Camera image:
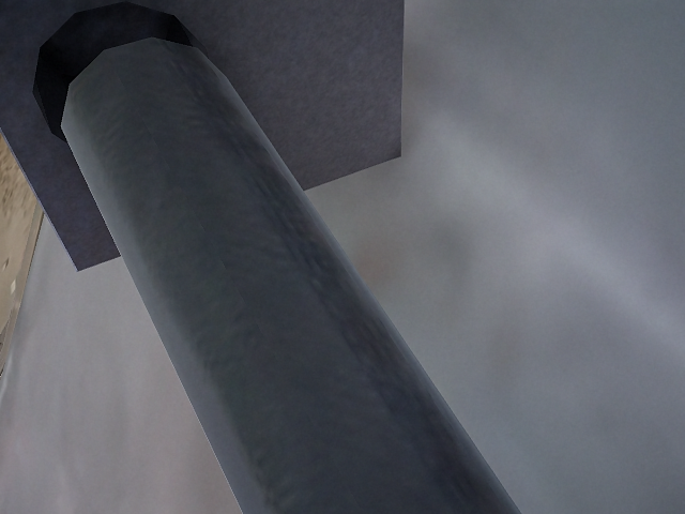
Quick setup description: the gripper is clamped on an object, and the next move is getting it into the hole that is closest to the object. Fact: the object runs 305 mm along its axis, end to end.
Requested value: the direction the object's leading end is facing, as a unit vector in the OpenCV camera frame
[-0.48, -0.70, 0.53]
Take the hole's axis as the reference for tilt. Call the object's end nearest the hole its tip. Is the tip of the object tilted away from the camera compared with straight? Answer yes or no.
no
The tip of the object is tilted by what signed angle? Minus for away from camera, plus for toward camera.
+2°
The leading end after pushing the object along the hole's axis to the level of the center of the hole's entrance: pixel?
(138, 87)
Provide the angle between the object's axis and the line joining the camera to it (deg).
42
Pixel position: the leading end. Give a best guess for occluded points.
(151, 118)
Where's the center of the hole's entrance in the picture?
(129, 90)
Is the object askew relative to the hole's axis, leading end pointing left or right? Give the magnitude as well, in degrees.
4 degrees left
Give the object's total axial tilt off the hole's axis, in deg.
5
